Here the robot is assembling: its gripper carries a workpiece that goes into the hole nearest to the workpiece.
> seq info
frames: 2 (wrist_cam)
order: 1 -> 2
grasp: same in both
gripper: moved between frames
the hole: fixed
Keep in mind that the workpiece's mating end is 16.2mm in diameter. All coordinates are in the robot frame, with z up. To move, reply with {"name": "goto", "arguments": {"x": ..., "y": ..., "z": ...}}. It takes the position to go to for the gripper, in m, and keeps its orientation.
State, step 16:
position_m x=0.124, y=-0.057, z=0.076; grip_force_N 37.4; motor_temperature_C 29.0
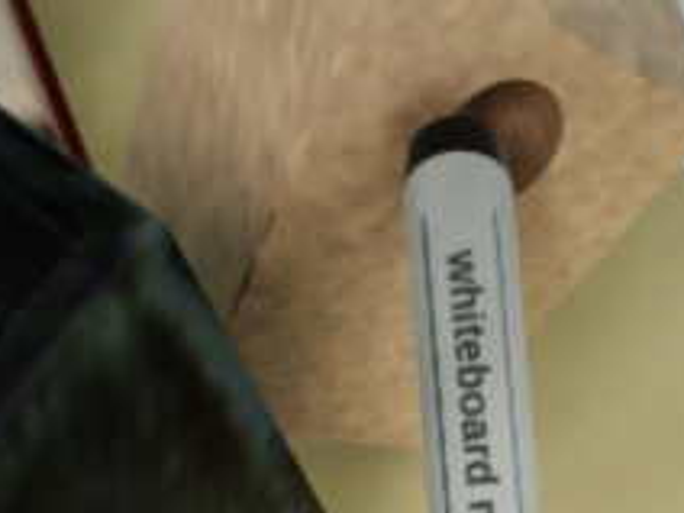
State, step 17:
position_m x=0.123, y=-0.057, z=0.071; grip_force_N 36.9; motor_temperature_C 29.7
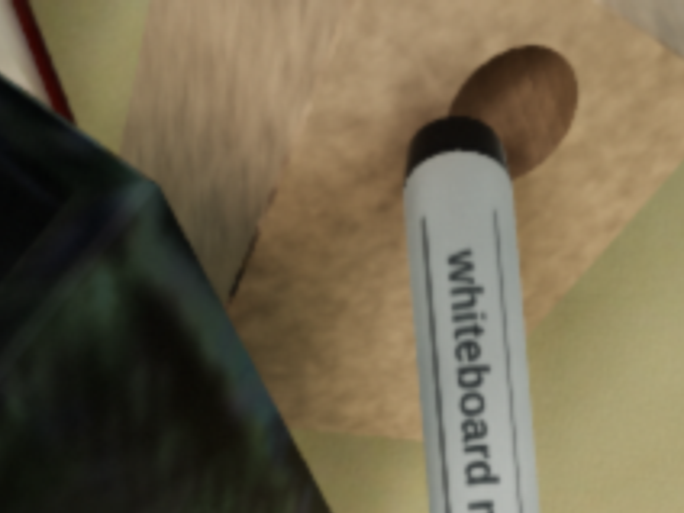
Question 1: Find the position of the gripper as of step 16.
x=0.124, y=-0.057, z=0.076
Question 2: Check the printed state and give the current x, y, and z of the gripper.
x=0.123, y=-0.057, z=0.071
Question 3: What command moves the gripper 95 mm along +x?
{"name": "goto", "arguments": {"x": 0.218, "y": -0.057, "z": 0.071}}
